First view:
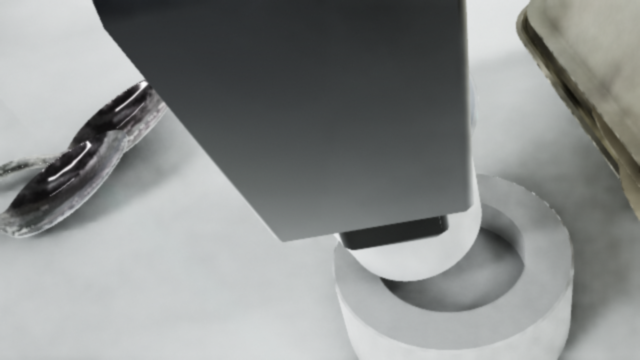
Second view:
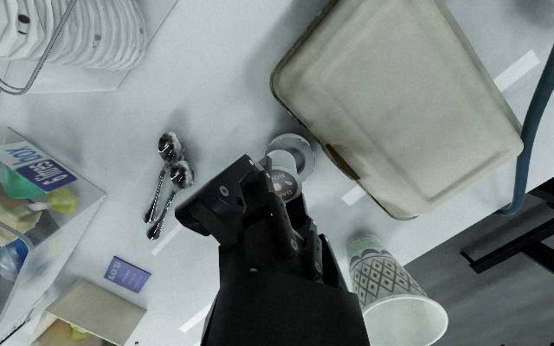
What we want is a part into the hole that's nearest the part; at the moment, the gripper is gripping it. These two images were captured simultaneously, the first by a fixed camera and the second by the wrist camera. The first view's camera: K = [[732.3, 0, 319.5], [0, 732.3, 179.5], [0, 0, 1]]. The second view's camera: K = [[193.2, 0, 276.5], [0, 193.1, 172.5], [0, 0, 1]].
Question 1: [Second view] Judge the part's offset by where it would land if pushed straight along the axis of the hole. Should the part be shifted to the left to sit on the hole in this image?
No
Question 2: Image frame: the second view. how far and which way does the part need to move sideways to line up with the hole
11.1 mm right
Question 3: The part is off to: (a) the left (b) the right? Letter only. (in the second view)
a
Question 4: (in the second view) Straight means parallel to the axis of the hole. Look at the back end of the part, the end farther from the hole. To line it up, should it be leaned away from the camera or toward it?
Toward it
